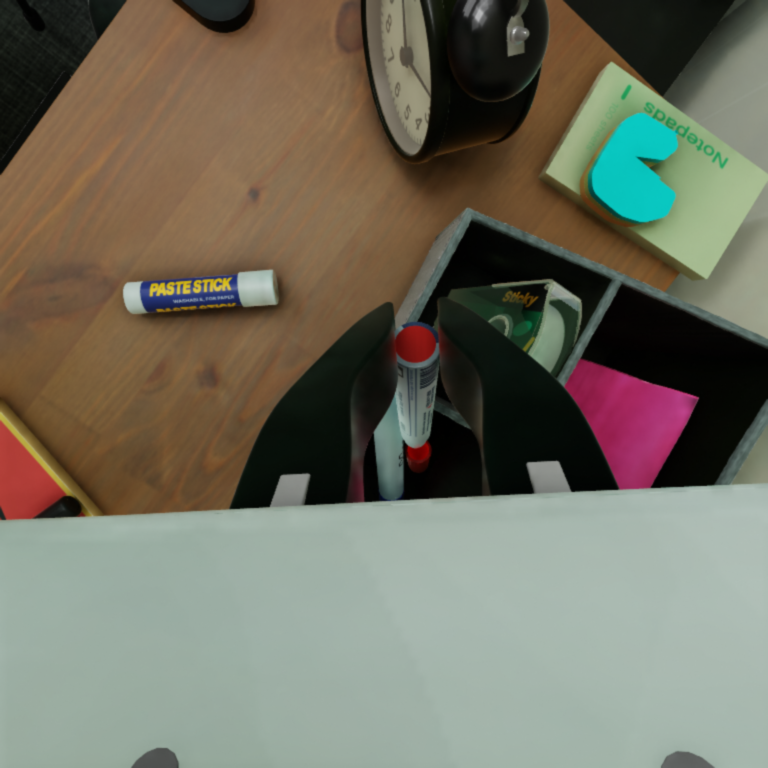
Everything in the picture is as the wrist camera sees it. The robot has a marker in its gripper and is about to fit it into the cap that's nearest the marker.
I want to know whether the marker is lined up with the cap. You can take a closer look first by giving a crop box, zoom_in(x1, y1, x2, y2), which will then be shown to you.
zoom_in(360, 400, 460, 500)
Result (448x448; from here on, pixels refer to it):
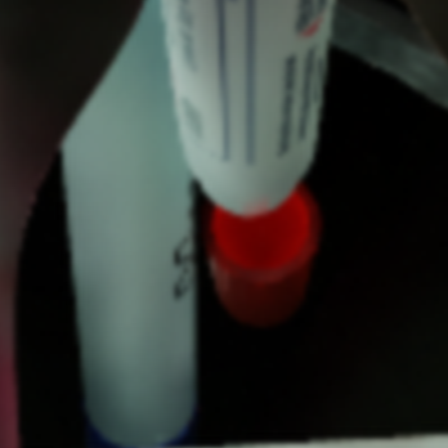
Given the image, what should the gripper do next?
It's lined up and straight, so slide it straight in.
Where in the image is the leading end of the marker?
[248, 205]
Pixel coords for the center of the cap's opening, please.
[260, 223]
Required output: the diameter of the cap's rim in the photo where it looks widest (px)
96 px
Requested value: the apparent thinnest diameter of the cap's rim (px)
93 px
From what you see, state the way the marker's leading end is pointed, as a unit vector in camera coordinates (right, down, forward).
[0.06, 0.38, 0.92]
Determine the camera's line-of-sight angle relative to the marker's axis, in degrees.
15 deg
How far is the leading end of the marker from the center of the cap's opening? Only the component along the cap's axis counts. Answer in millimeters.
Unclear from nearly end-on: probably 0 to 16 mm. A look from the side would settle it.
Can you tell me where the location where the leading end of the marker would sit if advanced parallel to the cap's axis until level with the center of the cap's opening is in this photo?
[248, 220]
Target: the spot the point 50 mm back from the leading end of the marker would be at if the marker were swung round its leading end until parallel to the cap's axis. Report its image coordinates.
[244, 81]
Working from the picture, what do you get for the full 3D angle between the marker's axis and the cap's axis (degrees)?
1 deg
